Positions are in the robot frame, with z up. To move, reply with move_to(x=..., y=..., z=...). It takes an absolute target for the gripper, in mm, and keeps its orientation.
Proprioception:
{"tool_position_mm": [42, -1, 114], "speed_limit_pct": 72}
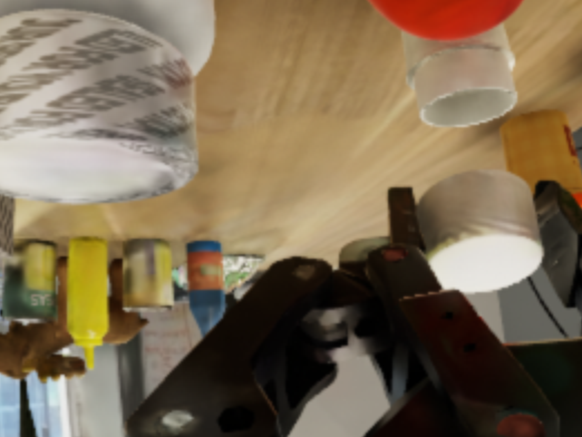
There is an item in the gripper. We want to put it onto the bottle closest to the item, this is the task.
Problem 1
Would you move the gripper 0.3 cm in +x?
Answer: move_to(x=45, y=-1, z=114)
